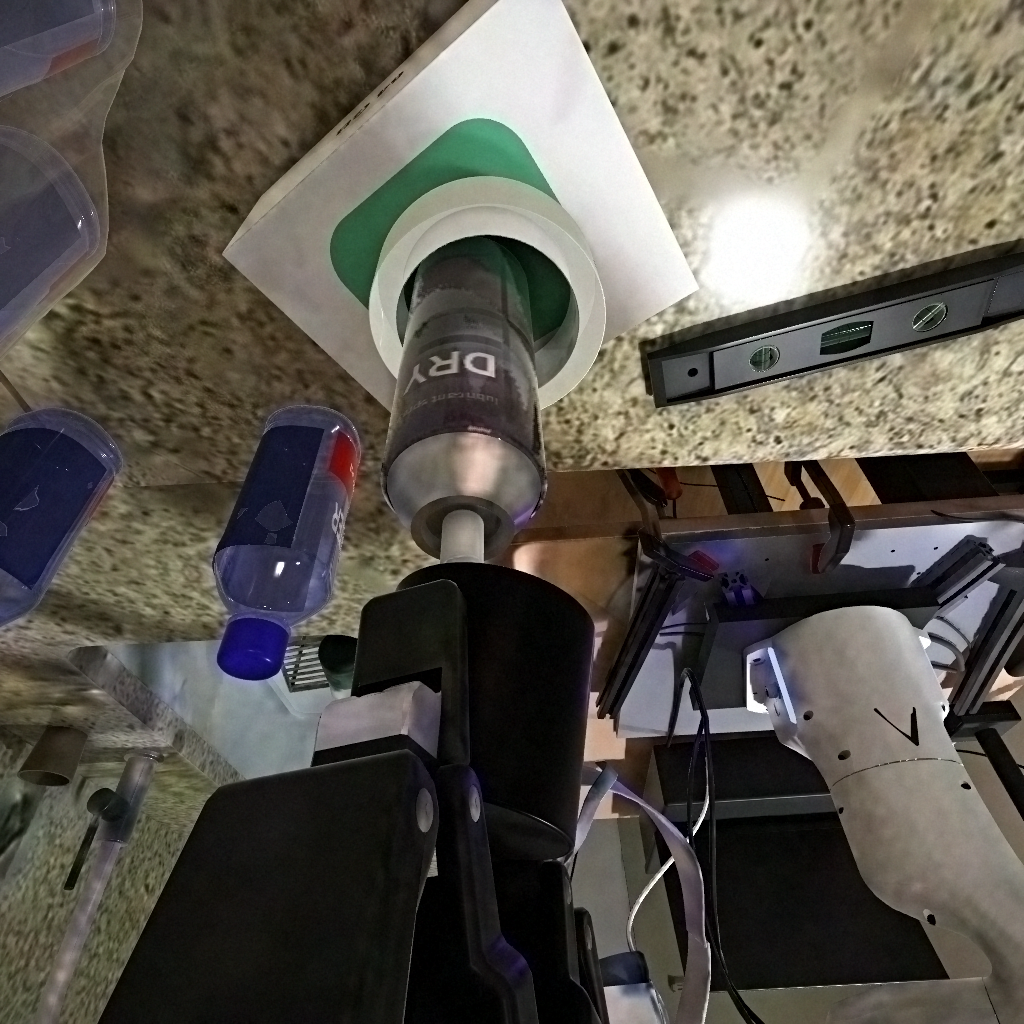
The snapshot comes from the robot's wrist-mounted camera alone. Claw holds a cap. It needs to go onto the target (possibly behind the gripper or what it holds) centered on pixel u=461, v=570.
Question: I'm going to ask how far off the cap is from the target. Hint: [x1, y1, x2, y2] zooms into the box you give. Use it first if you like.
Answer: [360, 470, 700, 810]
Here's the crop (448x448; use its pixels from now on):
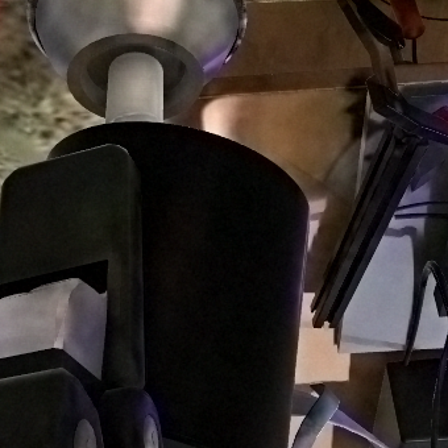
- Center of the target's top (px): [133, 132]
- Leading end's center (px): [175, 200]
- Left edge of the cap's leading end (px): [45, 176]
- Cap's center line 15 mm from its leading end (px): [158, 273]
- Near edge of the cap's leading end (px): [178, 123]
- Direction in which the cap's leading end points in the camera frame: [0.18, -0.75, 0.64]
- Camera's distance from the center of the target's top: 16.3 cm
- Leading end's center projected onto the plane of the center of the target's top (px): [174, 127]
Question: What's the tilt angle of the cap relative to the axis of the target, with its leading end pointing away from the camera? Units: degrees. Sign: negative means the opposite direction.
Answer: -2.8
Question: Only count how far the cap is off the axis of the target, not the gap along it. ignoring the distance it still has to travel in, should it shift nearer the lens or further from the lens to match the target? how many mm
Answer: further from the lens, 1.8 mm
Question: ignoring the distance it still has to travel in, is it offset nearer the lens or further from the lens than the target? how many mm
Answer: nearer the lens, 1.8 mm
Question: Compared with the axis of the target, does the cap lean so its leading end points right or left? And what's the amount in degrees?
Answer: 11.7° right
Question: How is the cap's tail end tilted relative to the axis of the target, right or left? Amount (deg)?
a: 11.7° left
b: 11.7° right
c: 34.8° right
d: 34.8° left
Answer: a
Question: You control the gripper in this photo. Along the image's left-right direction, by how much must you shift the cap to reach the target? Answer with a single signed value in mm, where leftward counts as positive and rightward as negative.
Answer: +8.4 mm
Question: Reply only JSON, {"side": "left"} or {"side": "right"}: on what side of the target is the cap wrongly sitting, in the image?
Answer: {"side": "right"}
